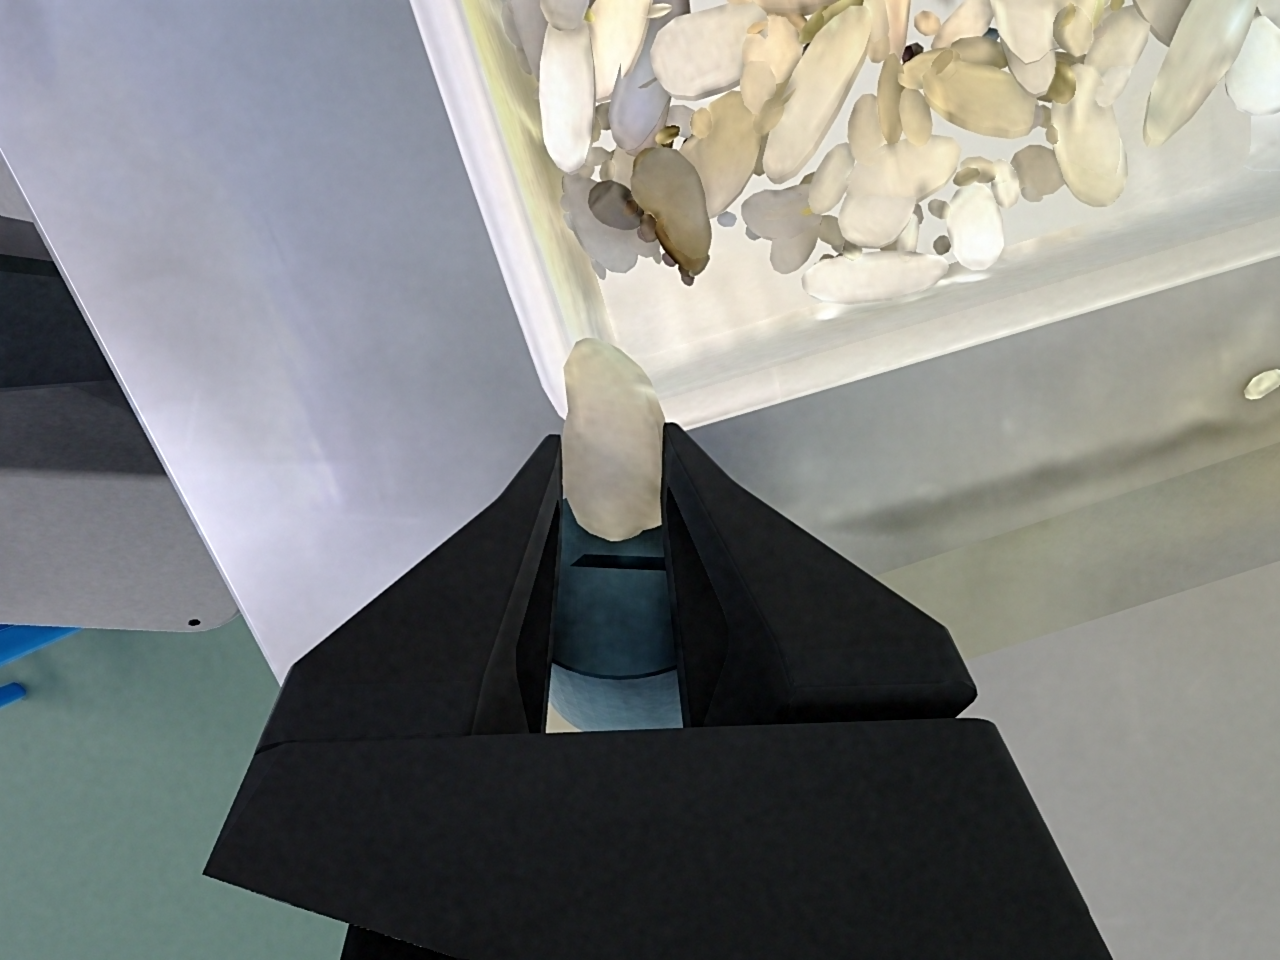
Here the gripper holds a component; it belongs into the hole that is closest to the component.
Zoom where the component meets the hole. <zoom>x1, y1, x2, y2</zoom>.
<zoom>370, 260, 760, 650</zoom>
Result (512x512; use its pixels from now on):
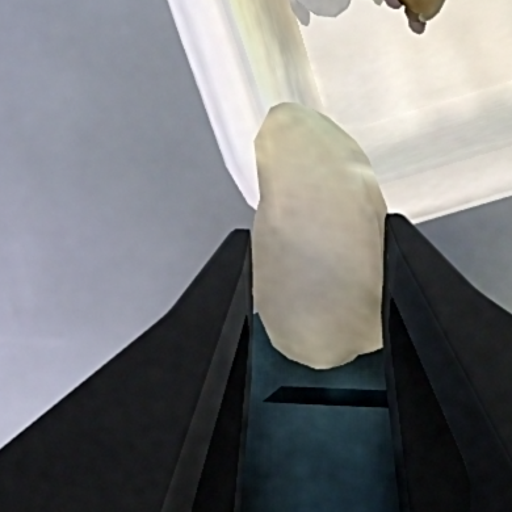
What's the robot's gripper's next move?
Swing the component's tail end 22.2° closer to the camera, pivoting on its leading end. Move the component 5 mm closer to the camera. Then slide it straight in.
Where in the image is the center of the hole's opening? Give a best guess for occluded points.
[337, 396]
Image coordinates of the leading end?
[331, 367]
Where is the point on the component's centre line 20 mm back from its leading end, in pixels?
[319, 266]
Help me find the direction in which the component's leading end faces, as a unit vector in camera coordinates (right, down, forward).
[0.09, 0.93, 0.36]
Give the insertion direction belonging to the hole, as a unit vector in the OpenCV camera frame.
[0.07, 0.72, 0.69]
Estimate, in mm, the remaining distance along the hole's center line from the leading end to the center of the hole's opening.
2 mm
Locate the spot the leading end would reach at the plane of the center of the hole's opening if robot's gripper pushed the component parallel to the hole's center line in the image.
[332, 376]
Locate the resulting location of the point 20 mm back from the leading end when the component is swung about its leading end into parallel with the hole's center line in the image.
[320, 289]
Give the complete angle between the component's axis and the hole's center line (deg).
22.3
